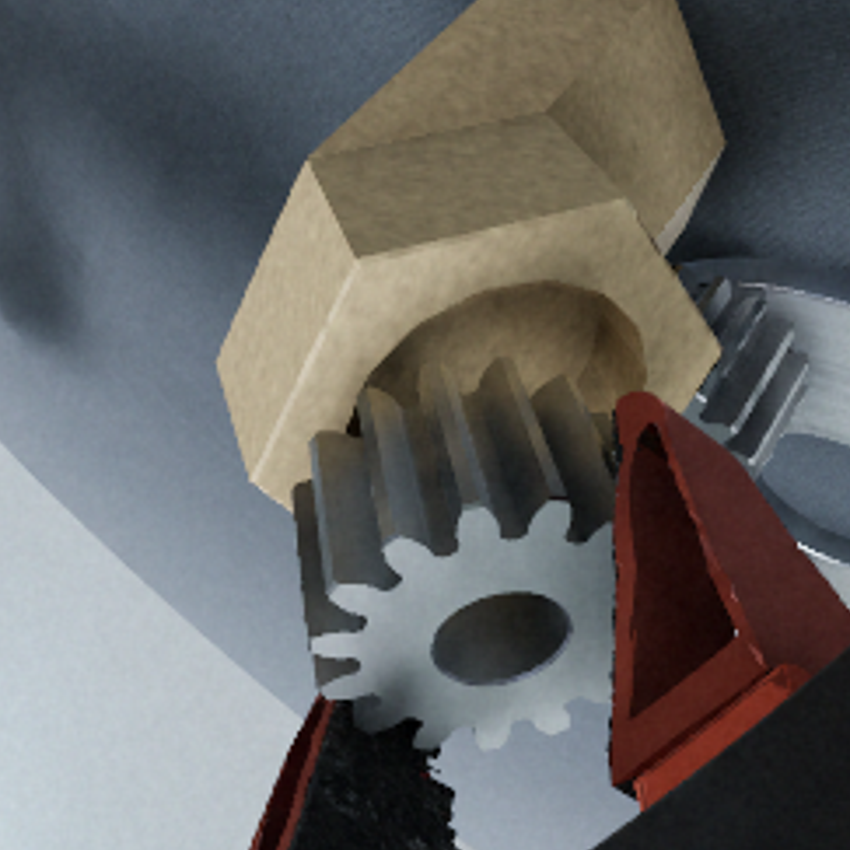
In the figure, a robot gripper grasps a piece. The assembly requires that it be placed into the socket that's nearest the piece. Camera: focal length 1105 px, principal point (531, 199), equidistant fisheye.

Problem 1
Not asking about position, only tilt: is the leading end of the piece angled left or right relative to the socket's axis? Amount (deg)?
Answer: 8 deg right
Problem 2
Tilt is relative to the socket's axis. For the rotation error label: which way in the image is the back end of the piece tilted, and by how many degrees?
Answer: Left, 8°
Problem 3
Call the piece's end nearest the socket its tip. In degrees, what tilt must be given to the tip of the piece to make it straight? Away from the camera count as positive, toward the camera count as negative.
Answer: -7°
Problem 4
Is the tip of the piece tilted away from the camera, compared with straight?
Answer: Yes
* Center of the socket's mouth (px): (502, 417)
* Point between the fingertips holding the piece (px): (488, 533)
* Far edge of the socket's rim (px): (548, 506)
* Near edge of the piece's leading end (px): (393, 372)
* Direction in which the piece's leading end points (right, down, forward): [-0.23, -0.44, 0.87]
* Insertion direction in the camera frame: [-0.39, -0.48, 0.79]
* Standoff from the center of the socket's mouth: 9.4 mm
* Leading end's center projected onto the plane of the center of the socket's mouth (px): (435, 445)
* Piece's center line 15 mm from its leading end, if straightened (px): (504, 577)
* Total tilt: 10 deg
